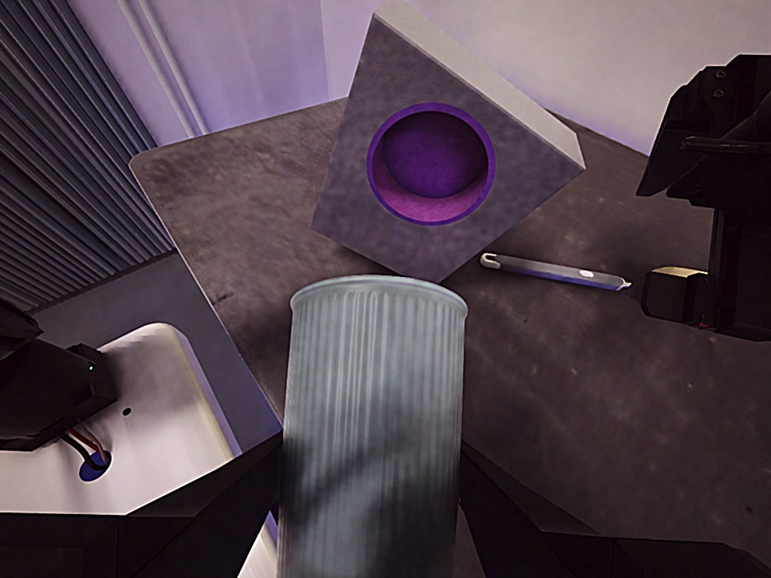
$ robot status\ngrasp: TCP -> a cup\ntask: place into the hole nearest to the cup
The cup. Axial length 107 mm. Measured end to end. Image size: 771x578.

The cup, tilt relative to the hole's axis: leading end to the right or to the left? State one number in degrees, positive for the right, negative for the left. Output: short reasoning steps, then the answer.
Leading end at (378, 312)
50 mm back along its center line: (372, 426)
If it were straight, that would be at (344, 421)
The difference has a component of 29.1 px to the right
At about 2.5 px/mm, that's 29.1 / 2.5 = 11.6 mm
Its tail end leans asin(11.6 / 50) = 13° that way, so its leading end points to the left
Answer: -13
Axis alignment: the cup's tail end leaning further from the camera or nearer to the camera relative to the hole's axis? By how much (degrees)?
9° further
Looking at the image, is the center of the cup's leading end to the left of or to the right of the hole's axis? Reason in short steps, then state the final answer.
Leading end at (378, 312), hole at (426, 175)
Gap along the axis ≈ 118.8 mm
Pushed straight in, it lands at (421, 174)
Its miss has a component of 5.2 px to the left
Scale that way ≈ 1.37 px/mm
Offset = 5.2 / 1.37 = 3.8 mm
Answer: Left
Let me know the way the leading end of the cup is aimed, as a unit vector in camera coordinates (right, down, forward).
[0.04, -0.91, 0.40]
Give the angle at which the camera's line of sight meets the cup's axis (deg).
71
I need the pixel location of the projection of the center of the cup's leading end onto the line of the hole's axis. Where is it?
(386, 313)
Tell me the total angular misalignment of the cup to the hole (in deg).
16
